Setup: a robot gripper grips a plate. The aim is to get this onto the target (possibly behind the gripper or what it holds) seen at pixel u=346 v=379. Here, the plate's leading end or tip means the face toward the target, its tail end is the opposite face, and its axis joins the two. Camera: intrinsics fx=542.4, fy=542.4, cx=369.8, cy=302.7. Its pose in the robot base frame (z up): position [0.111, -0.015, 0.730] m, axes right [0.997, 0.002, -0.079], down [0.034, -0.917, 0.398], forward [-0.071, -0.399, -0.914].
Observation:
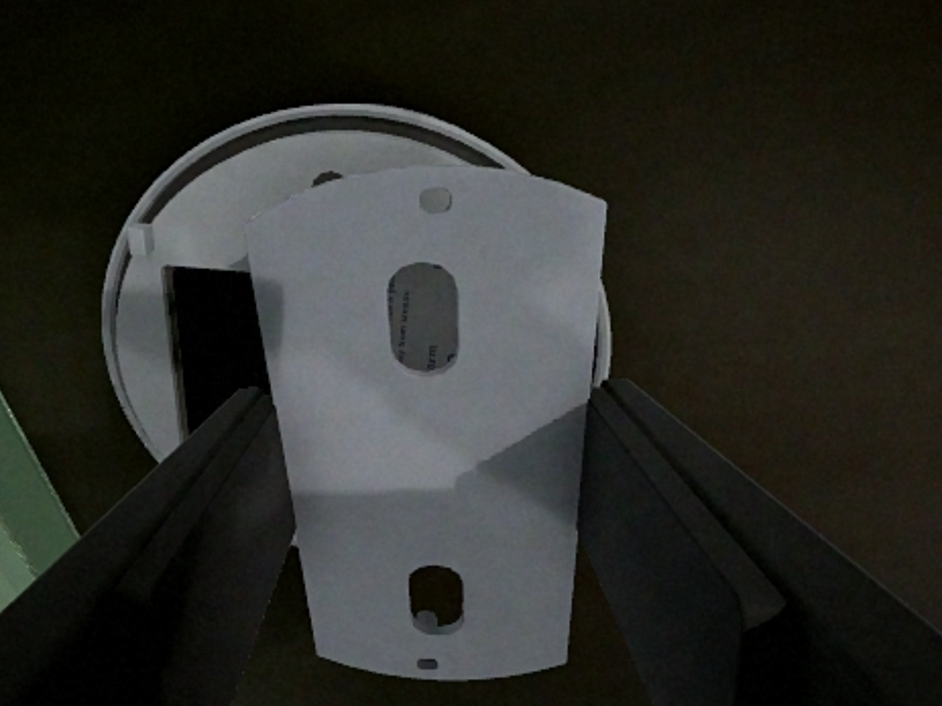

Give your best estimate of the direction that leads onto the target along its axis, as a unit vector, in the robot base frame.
[0.00, 0.00, -1.00]
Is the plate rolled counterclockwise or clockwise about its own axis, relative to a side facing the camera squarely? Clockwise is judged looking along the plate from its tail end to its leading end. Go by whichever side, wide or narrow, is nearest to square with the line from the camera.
Clockwise
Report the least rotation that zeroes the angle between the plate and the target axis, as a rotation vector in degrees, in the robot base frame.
[1, 0, 0]
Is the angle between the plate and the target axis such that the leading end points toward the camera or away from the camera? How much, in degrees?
0.5° away
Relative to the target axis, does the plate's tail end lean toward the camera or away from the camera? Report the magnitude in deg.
0.5° toward
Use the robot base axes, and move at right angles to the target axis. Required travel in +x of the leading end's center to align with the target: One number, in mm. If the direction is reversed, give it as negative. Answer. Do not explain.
-15.8
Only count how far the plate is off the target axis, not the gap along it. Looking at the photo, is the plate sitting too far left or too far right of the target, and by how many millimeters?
Too far right, 15.6 mm
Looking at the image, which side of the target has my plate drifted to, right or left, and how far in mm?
Right, 15.6 mm
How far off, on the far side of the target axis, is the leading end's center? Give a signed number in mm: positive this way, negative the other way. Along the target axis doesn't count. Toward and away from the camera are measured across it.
-3.0
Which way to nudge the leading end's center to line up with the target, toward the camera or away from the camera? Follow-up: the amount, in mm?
3.0 mm away
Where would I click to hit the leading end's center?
(429, 454)
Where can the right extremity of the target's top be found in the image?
(586, 405)
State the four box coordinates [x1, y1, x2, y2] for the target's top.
[113, 138, 589, 551]
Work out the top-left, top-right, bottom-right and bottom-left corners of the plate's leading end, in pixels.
(419, 225), (450, 225), (437, 619), (414, 617)
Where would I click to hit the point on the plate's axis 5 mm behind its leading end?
(430, 477)
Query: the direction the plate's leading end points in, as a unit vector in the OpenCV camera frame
[0.08, -0.39, 0.92]
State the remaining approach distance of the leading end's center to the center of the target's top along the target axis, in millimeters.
23.8 mm
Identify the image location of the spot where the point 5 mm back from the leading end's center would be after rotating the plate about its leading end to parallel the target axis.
(430, 477)
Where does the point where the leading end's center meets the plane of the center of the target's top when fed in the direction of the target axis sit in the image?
(427, 374)
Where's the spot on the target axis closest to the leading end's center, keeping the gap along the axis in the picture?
(328, 459)
